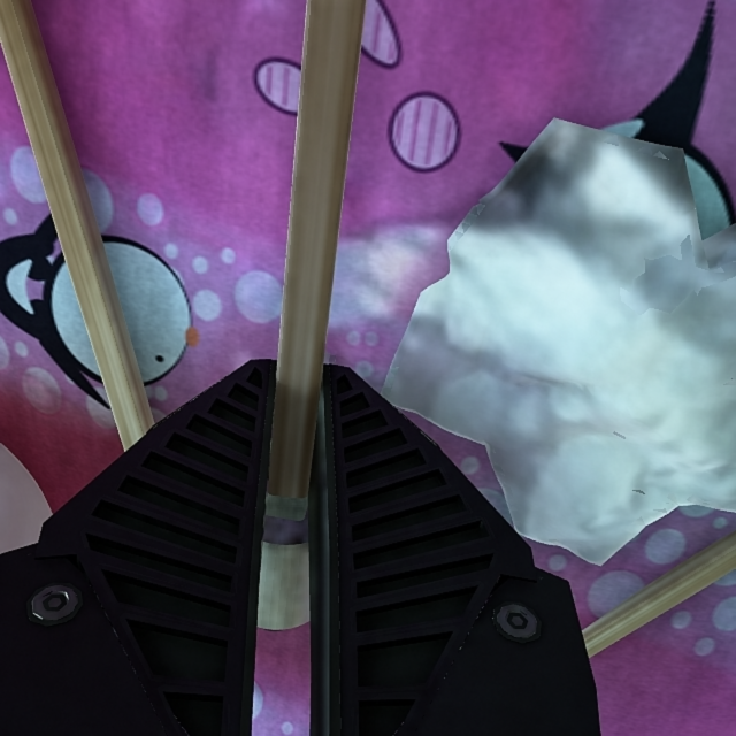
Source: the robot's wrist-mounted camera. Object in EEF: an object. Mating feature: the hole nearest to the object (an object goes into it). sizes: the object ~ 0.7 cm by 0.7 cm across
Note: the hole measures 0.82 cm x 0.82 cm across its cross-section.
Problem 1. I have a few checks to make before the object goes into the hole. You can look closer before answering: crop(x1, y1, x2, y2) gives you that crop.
crop(220, 360, 400, 540)
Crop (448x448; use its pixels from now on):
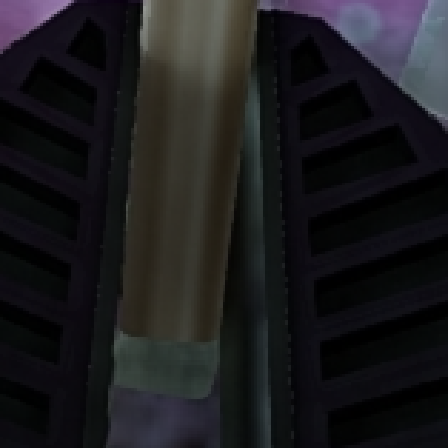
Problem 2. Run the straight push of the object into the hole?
No. Roll the object 6° clockwise, as seen from its back end. Then push it straight in.
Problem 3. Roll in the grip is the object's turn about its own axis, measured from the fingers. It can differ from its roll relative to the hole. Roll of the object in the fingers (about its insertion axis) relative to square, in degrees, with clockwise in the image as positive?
4°
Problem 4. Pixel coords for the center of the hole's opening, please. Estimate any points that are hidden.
[161, 350]
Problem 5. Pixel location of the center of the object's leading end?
[169, 326]
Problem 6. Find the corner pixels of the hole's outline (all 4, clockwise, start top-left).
[117, 301], [228, 321], [208, 402], [91, 381]
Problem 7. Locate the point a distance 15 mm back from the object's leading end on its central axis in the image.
[186, 161]
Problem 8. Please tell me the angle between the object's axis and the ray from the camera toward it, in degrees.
46°
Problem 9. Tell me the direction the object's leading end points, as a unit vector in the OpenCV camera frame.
[-0.13, 0.81, 0.57]
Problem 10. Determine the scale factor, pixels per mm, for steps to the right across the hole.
14.2
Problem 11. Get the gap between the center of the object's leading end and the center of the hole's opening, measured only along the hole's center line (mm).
2 mm
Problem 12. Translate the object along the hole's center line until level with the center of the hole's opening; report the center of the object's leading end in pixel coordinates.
[166, 350]
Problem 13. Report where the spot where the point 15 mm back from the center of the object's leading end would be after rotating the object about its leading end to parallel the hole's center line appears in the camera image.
[186, 160]
